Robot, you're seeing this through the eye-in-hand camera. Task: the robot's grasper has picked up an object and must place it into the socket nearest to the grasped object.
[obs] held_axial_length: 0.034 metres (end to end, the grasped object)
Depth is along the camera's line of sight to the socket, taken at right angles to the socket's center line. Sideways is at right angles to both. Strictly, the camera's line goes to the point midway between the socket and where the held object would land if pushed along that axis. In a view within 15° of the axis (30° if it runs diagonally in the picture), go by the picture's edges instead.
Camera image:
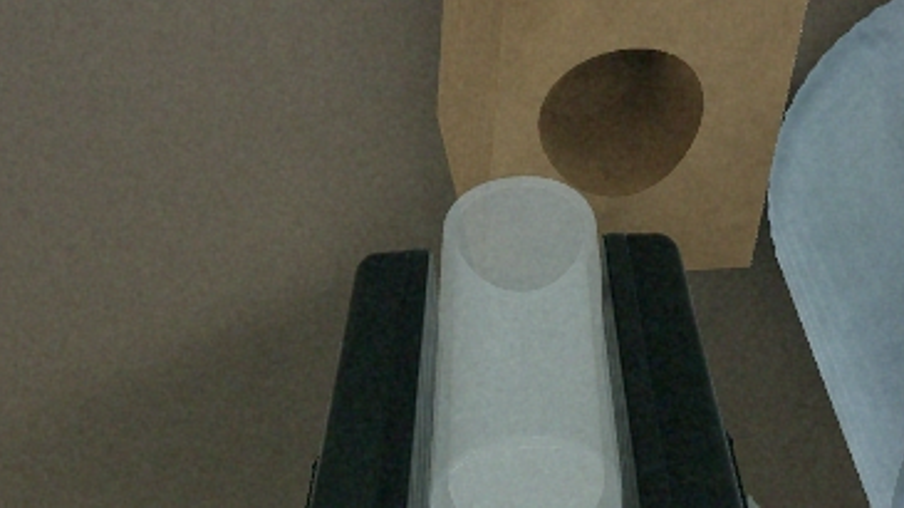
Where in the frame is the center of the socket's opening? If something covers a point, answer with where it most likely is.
(622,123)

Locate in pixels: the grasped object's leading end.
(520,237)

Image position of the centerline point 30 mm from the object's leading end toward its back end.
(526,467)

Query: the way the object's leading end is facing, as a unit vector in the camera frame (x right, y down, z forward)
[-0.03, -0.44, 0.90]

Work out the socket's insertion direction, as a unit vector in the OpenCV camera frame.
[-0.20, -0.43, 0.88]

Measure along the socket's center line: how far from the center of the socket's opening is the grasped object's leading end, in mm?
2.6 mm

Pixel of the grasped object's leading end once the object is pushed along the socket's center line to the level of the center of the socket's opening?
(516,223)

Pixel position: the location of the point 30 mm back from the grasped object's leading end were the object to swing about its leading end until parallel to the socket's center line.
(593,462)

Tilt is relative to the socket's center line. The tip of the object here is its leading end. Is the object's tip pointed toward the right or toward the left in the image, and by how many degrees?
Toward the right, 9°

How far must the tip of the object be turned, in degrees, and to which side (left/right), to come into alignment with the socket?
9 degrees, left

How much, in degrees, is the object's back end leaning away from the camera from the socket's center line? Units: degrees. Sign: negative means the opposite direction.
-4

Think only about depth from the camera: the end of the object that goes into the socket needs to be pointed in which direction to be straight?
Toward the camera

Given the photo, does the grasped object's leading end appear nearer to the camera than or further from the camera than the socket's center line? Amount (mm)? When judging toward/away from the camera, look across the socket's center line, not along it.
further, 6.2 mm

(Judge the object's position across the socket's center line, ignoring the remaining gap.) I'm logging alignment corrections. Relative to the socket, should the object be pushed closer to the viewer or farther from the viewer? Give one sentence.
It should be pushed closer to the viewer.

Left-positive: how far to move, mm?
-14.4 mm

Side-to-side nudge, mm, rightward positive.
14.4 mm
